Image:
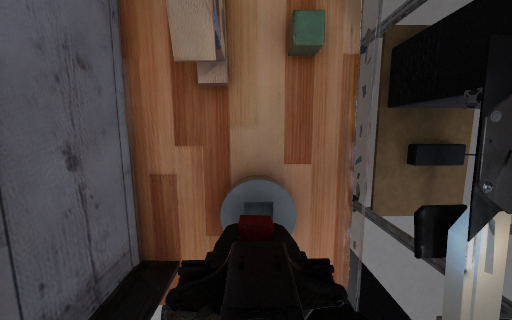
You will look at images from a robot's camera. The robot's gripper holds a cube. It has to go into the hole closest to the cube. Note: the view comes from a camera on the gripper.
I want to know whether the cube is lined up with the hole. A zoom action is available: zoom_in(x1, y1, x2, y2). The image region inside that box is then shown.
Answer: zoom_in(190, 180, 290, 280)
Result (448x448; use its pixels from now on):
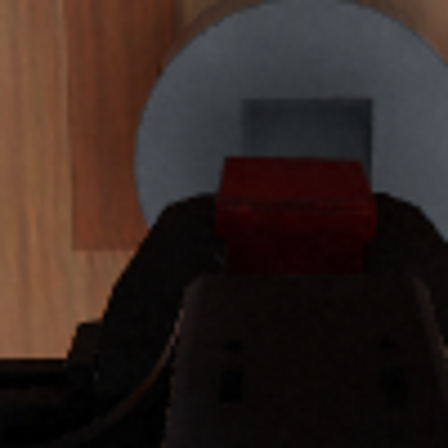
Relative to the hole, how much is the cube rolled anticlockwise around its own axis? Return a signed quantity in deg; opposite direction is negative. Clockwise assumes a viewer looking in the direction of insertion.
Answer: -1.8
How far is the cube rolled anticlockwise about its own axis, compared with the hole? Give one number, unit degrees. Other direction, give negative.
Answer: -1.8
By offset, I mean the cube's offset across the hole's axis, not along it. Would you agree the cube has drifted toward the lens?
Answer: No
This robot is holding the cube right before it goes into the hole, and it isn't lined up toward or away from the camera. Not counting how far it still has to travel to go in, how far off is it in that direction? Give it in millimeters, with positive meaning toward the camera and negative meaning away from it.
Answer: -1.7 mm
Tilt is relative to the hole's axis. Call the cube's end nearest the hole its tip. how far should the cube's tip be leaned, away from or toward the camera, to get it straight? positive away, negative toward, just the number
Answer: -7.8°
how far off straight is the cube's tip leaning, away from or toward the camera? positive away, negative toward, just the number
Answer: +7.8°
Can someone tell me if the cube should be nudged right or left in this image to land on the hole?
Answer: It should be nudged right.
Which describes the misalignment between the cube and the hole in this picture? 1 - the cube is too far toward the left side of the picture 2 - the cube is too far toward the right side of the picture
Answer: 1
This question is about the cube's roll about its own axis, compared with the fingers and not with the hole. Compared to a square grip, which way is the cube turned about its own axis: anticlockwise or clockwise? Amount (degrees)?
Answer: clockwise, 1.7°
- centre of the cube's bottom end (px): [291, 228]
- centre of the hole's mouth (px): [306, 165]
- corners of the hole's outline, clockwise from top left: [240, 98], [373, 97], [371, 230], [241, 231]
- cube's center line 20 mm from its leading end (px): [292, 265]
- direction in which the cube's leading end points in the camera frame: [-0.02, 0.00, 1.00]
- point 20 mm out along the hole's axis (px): [309, 203]
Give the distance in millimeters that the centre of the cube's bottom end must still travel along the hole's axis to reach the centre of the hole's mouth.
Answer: Can't tell exactly from this far: probably 16 to 40 mm. A closer look would help.
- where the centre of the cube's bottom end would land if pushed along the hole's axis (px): [288, 173]
